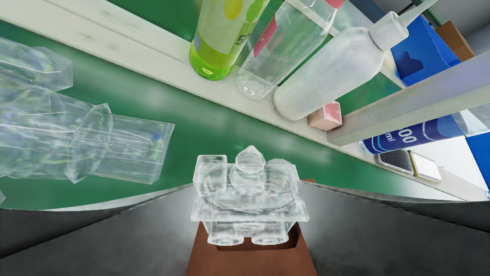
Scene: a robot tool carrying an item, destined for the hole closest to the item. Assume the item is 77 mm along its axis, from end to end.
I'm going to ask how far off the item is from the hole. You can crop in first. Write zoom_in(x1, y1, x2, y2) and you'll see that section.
zoom_in(120, 36, 360, 276)
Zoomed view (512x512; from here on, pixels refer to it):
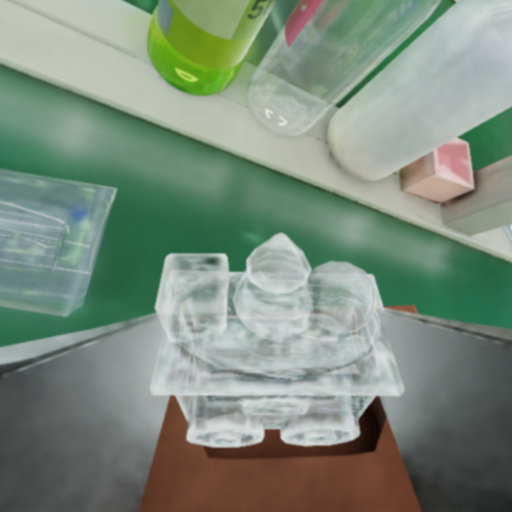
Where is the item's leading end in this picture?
(270, 390)
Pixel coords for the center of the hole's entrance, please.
(288, 398)
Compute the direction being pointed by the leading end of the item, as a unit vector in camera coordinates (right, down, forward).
[0.01, 0.70, 0.71]
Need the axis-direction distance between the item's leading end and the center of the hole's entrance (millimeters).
3.8 mm
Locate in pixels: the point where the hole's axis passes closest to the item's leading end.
(287, 392)
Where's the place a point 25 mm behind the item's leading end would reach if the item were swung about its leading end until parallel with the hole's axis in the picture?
(266, 345)
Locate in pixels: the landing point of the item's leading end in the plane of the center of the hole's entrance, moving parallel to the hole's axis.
(271, 396)
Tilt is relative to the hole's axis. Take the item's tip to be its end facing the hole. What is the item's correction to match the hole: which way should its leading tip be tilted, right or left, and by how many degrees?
Right, 3 degrees
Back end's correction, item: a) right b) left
b
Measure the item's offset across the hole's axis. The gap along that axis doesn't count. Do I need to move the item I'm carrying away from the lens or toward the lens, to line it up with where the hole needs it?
I need to move it toward the lens.
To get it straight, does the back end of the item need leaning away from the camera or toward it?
Away from the camera
